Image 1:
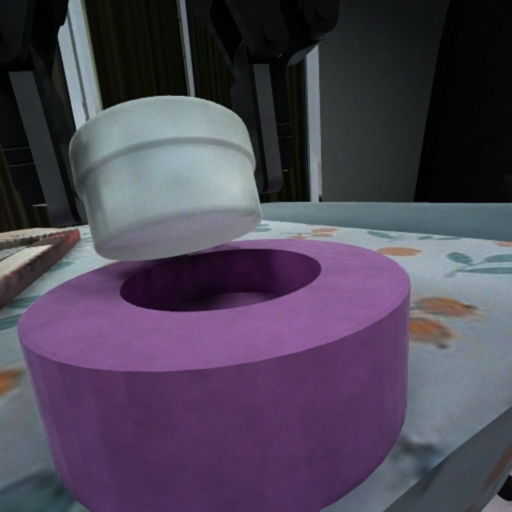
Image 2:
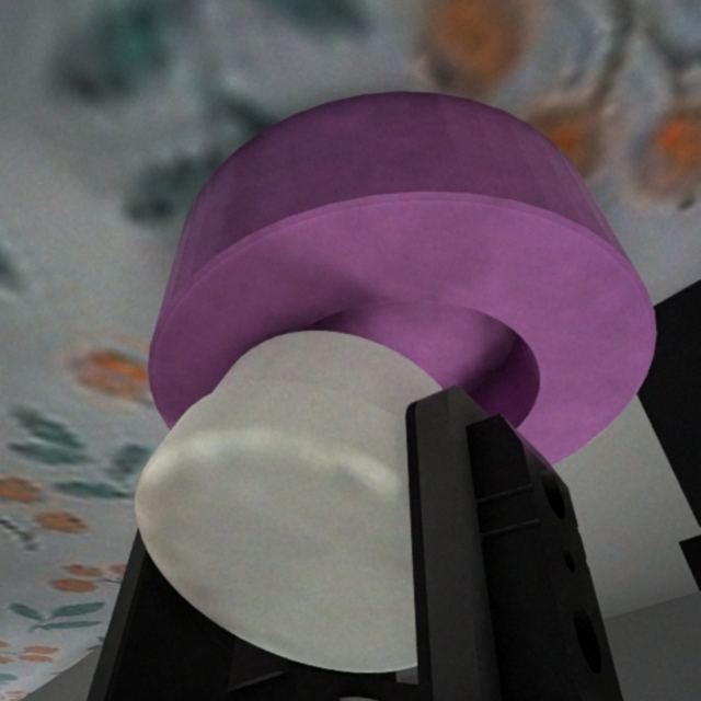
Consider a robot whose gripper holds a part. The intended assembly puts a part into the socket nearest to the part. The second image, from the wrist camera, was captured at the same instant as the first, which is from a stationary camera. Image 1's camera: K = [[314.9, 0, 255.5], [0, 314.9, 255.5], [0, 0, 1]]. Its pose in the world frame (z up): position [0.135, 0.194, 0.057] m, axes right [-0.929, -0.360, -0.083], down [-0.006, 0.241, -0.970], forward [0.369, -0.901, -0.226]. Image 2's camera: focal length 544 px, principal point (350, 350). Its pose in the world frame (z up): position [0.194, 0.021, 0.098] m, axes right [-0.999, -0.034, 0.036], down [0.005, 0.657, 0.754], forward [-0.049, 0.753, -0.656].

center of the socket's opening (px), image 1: (223, 270)
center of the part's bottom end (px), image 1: (185, 240)
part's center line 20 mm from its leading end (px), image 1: (171, 180)
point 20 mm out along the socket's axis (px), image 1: (215, 203)
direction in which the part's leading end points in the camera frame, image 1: [0.25, 0.96, -0.10]
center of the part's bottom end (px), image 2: (342, 441)
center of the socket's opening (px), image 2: (399, 404)
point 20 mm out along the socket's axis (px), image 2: (409, 492)
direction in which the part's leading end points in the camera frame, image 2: [0.24, -0.55, 0.80]
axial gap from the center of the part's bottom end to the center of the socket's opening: 9 mm
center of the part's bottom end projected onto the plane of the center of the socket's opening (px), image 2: (341, 403)
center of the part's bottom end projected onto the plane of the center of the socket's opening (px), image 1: (189, 269)

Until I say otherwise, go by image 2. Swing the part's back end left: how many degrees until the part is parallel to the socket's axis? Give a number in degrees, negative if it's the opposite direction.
-15

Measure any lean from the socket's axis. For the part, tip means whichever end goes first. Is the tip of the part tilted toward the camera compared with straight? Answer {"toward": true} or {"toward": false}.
{"toward": false}

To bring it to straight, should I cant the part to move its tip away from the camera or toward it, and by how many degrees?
Tip toward the camera, 16°

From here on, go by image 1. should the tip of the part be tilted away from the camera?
yes

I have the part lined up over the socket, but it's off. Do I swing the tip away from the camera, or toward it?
Away from the camera.
